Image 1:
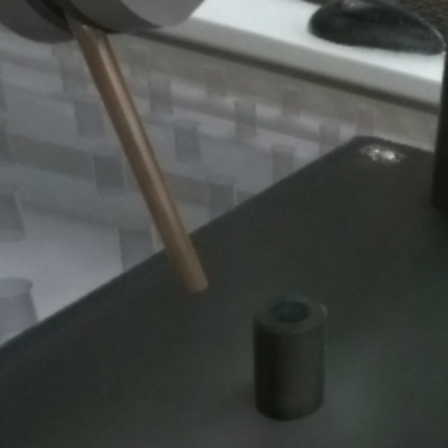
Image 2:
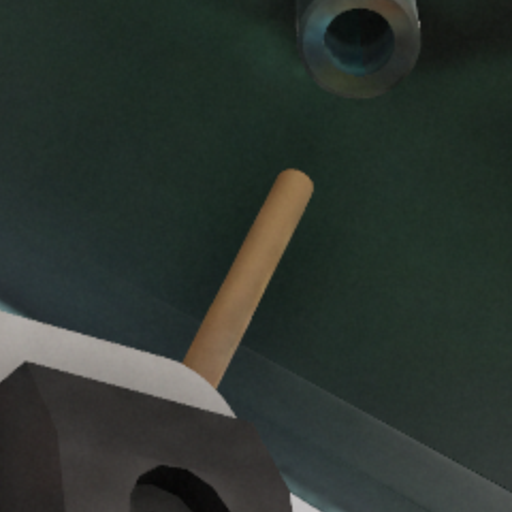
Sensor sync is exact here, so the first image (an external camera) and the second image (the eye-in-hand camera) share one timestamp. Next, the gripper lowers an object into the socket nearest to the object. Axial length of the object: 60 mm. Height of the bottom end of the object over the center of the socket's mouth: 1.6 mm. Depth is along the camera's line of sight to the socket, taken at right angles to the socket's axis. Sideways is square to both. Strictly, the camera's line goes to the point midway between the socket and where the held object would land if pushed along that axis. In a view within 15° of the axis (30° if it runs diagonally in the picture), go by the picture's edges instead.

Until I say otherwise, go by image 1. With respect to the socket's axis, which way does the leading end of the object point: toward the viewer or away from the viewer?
Toward
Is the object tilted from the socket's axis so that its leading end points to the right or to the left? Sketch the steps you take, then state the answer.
Leading end at [196, 289]
20 mm back along its center line: [123, 113]
If it were straight, that would be at [181, 122]
The difference has a component of 64.5 px to the left
At about 12.42 px/mm, that's 64.5 / 12.42 = 5.2 mm
Its rear end leans asin(5.2 / 20) = 15° that way, so its leading end points to the right
So: Right
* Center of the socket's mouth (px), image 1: [290, 311]
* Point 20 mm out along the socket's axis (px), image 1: [289, 156]
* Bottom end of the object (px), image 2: [295, 183]
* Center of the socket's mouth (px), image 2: [359, 42]
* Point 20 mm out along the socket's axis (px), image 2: [370, 153]
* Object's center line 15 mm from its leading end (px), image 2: [224, 325]
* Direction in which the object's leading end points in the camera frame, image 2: [0.27, -0.54, 0.79]
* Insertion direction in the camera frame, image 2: [-0.03, -0.34, 0.94]
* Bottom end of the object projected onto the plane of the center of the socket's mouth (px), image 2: [295, 174]
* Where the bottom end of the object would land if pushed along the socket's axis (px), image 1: [197, 300]
